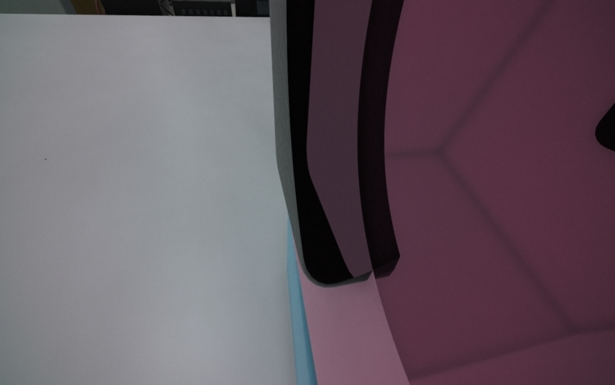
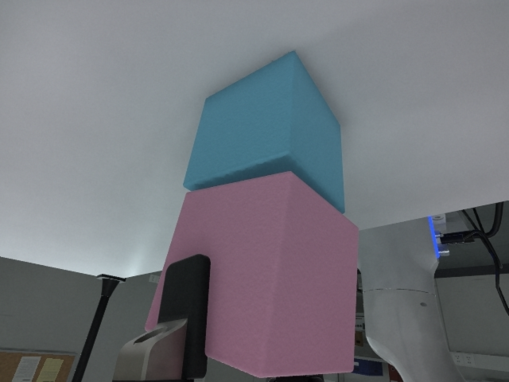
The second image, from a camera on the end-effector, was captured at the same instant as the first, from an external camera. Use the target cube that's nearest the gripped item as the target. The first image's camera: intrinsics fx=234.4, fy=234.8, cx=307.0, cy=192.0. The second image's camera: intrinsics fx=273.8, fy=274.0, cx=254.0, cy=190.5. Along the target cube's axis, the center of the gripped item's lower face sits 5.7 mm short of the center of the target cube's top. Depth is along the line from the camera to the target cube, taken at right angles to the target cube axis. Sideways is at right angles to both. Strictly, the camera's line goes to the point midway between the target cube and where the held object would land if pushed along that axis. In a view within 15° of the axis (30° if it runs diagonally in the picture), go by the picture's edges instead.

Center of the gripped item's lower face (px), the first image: (400, 232)
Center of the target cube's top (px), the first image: (402, 258)
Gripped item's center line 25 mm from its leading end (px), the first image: (455, 170)
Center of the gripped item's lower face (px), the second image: (272, 209)
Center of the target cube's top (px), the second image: (265, 201)
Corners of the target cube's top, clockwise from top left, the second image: (180, 186), (288, 151), (346, 214), (252, 229)
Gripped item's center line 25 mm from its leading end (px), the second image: (263, 261)
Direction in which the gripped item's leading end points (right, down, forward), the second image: [0.18, -0.90, 0.39]
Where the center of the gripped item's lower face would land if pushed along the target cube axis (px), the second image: (273, 198)
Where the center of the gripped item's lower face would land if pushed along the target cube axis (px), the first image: (394, 243)
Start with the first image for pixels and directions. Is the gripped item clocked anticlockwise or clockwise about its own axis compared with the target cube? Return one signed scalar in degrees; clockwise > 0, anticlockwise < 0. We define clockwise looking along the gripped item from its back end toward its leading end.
-3.6
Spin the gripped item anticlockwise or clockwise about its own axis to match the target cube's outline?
Clockwise
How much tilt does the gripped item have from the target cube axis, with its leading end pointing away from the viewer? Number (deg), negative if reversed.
3.3
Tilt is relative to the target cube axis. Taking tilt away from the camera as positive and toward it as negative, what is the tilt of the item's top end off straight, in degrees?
-3.3°
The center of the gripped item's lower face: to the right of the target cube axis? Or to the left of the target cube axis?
Left
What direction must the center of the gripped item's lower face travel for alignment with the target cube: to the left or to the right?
Right
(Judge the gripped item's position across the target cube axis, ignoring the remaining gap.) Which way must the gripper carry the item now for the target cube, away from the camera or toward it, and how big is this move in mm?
Toward the camera, 3 mm.
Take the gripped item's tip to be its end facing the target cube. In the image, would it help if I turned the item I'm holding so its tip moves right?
Yes
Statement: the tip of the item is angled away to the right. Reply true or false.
false
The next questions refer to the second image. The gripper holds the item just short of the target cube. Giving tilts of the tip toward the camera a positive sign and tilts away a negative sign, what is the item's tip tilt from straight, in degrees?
+5.1°
